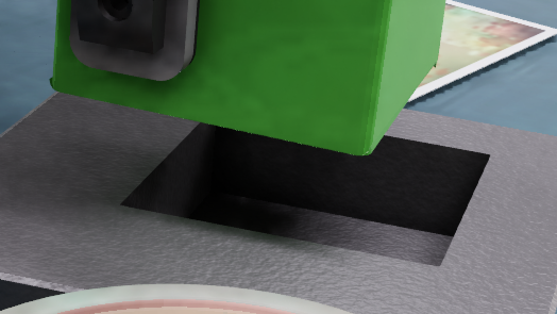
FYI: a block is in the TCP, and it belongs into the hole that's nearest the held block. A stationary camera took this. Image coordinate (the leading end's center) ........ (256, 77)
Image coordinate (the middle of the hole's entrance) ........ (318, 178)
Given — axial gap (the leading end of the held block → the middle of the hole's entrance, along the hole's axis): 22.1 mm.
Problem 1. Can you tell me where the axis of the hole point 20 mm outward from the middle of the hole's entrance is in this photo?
(327, 88)
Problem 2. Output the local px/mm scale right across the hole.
4.7
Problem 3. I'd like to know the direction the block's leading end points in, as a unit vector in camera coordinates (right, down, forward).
[-0.14, 0.91, 0.39]
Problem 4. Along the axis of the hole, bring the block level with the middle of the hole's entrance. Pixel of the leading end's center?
(247, 178)
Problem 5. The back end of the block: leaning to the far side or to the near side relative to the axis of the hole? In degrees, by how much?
1 deg to the far side
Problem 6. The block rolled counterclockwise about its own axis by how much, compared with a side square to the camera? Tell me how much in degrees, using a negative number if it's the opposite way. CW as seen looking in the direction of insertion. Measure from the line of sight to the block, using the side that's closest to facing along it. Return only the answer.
-15
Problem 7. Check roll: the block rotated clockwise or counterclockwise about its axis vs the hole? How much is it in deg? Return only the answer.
1 deg clockwise
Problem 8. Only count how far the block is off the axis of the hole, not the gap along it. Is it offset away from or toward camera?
Toward
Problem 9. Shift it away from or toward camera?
Away
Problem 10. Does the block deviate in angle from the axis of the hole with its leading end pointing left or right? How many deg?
1 deg left
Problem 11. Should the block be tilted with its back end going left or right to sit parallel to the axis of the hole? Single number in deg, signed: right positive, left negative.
-1
